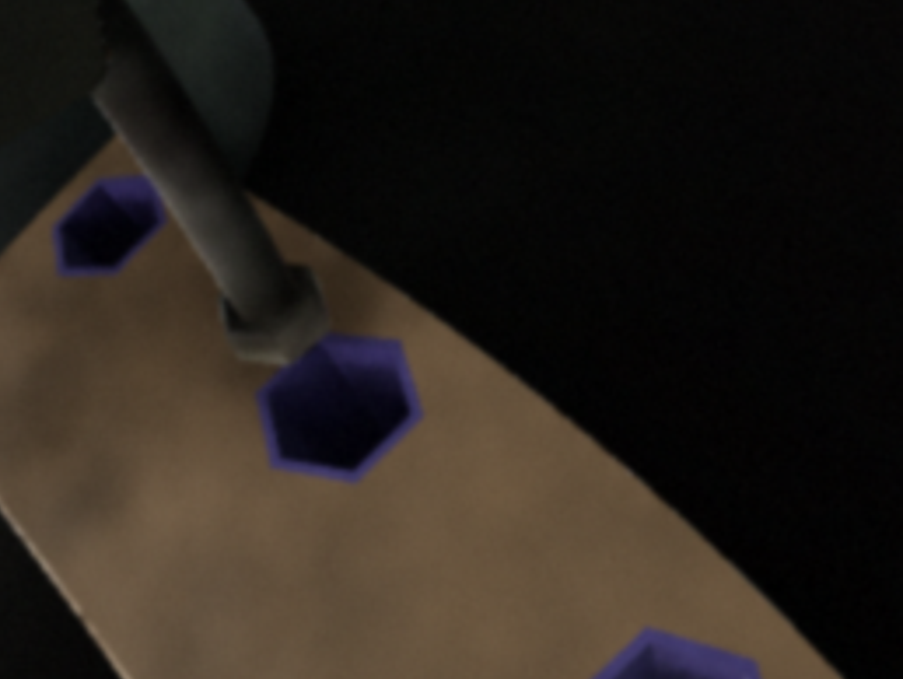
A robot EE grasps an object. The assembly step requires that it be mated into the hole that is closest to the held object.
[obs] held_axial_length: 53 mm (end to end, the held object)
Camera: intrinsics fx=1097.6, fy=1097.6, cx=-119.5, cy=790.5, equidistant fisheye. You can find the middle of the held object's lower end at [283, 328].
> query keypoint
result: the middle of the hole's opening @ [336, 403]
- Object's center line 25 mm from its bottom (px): [146, 104]
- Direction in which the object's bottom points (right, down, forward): [0.60, 0.29, 0.74]
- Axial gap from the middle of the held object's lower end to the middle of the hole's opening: 3.2 mm
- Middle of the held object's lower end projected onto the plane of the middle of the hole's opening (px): [299, 349]
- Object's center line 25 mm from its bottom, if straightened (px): [114, 126]
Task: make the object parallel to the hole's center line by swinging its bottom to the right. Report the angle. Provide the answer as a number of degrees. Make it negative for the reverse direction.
6
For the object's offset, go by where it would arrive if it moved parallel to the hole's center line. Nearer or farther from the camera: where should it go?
nearer
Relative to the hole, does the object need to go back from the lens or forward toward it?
Forward toward the lens, 7.0 mm.
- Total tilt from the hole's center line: 6 degrees
